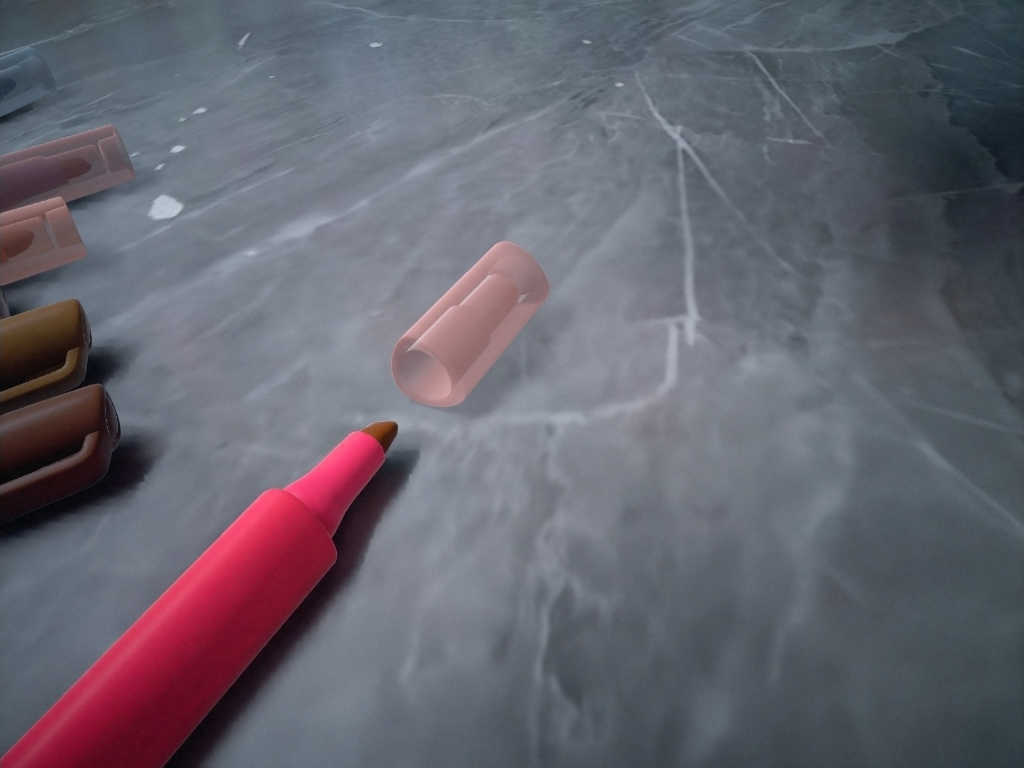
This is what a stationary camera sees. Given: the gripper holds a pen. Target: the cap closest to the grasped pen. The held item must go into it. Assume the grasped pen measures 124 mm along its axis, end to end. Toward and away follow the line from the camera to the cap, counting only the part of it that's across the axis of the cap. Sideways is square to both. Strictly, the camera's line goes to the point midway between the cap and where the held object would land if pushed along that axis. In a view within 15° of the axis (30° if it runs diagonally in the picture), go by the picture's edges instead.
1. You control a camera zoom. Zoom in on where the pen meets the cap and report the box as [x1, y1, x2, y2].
[250, 330, 490, 570]
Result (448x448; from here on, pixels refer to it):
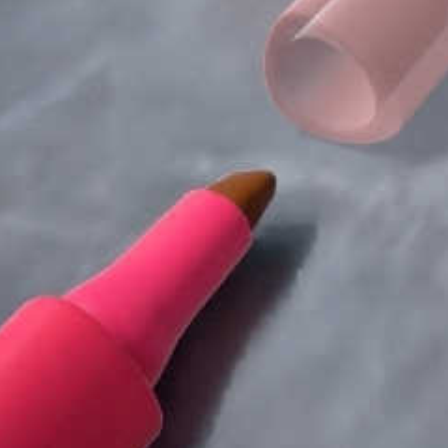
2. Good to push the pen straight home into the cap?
No. Shift the pen 1.4 mm left and 1.6 mm toward the camera. Then push it straight in.
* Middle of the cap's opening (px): (325, 85)
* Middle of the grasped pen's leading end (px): (268, 172)
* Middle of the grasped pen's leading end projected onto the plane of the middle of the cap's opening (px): (329, 103)
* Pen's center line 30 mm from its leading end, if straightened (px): (63, 401)
